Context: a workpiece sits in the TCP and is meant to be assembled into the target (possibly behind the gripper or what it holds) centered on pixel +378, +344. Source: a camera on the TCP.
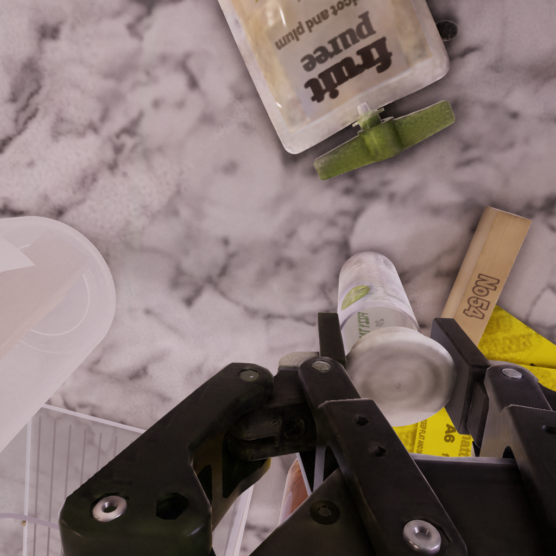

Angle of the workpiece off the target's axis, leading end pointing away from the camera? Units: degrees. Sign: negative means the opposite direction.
-14
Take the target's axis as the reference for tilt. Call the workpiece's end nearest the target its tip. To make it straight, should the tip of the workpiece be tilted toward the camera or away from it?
The tip should be tilted 14° away from the camera.
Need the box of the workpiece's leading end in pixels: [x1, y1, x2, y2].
[347, 326, 435, 394]
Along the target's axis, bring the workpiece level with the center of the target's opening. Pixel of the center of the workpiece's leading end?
[386, 341]
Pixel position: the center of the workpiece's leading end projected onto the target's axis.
[382, 364]
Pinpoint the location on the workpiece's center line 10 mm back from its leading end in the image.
[396, 383]
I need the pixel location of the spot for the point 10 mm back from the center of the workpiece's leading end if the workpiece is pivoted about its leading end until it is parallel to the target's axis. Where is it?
[393, 376]
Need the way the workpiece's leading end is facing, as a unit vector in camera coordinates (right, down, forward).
[0.04, -0.50, 0.87]
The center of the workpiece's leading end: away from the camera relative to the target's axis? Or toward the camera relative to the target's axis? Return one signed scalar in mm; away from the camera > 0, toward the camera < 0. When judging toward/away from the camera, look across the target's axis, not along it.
-1
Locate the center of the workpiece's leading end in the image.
[390, 361]
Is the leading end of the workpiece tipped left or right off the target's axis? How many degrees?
Left, 2°
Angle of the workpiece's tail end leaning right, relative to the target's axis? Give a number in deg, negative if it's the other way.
2
